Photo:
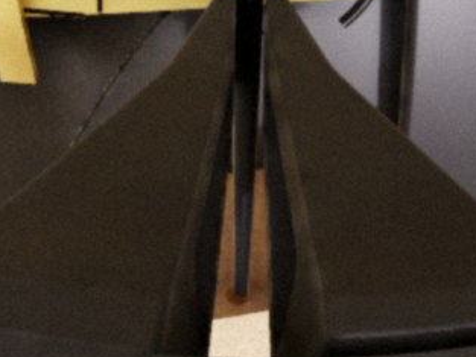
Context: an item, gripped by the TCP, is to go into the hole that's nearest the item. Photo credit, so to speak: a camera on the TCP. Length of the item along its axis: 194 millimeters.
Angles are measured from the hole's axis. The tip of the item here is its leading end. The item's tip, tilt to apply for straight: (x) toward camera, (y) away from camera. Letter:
y

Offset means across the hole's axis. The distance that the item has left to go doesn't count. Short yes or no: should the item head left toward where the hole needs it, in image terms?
Yes

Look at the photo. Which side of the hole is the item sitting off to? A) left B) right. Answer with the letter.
B
